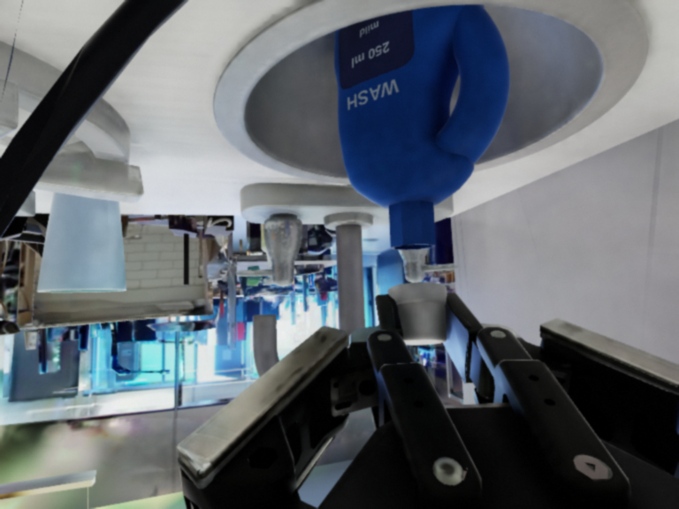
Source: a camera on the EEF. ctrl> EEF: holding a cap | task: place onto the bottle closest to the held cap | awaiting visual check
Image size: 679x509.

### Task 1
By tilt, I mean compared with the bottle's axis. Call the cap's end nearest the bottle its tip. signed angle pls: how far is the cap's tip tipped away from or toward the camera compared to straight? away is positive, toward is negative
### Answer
+13°
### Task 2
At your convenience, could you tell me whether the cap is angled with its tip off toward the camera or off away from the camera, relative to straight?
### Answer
Away
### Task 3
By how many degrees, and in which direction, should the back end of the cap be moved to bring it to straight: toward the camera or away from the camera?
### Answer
13°, away from the camera
